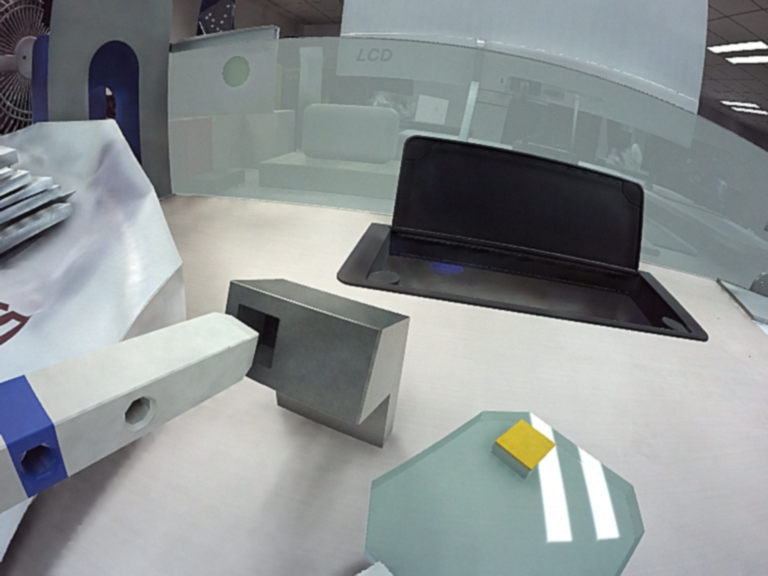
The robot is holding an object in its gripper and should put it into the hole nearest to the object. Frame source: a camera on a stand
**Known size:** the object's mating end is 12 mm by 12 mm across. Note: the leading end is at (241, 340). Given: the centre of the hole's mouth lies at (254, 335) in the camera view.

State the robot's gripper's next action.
Tilt the object's tail end 7° up in the image and 4° closer to the camera, pivoting on its leading end. Roll it 11° counterclockwise, as seen from its tail end. Shift the object 1.9 mm closer to the camera. Then guide it straight in.
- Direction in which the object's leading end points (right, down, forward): [0.34, -0.16, 0.93]
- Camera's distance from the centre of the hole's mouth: 9.0 cm
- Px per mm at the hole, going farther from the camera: 3.2
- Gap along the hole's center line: 3.0 mm
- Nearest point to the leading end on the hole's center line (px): (246, 337)
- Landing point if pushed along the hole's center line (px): (248, 338)
